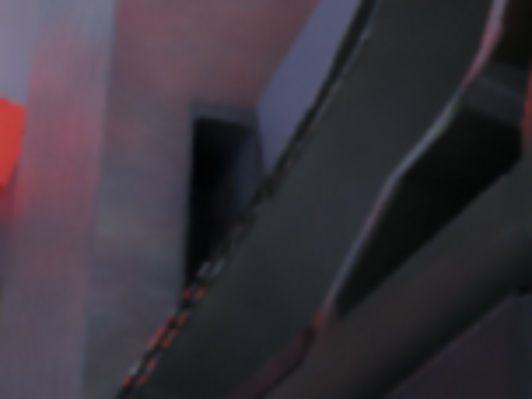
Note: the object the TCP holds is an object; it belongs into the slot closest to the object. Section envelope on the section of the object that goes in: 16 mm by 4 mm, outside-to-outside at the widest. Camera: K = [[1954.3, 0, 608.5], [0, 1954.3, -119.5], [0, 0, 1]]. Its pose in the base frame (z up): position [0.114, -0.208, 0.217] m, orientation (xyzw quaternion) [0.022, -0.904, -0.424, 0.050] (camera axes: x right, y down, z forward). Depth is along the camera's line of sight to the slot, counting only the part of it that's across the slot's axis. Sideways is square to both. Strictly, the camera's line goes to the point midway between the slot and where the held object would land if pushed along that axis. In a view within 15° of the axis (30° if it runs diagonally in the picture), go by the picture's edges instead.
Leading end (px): (281, 167)
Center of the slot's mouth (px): (221, 212)
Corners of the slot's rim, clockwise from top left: (194, 114), (256, 127), (249, 315), (182, 304)
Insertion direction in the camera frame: [-0.47, 0.59, 0.66]
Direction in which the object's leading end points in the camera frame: [-0.53, 0.78, 0.33]
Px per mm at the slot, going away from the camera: 10.4
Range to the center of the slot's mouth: 16.5 cm
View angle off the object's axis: 59 deg
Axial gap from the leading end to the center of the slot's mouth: 4.8 mm
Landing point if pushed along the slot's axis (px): (260, 195)
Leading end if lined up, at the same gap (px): (241, 184)
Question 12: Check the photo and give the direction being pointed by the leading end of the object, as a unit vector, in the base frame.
[0.49, 0.80, 0.35]
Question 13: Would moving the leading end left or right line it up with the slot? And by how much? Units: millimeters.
1.8 mm left
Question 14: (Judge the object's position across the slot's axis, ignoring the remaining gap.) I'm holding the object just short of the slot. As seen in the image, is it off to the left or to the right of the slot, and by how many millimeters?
To the right, 1.8 mm
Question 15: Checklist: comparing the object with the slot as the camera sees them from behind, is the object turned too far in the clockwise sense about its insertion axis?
Yes
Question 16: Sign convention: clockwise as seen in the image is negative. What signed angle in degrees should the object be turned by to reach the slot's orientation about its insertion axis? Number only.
4
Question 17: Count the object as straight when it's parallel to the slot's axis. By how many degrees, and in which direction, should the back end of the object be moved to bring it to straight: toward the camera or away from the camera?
22°, toward the camera
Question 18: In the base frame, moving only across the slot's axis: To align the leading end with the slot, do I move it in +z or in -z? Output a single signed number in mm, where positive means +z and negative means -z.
2.3
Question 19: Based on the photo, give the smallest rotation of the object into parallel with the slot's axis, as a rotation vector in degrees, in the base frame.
[-19, 8, 8]
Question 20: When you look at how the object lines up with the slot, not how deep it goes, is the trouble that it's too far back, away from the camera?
Yes
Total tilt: 22 deg
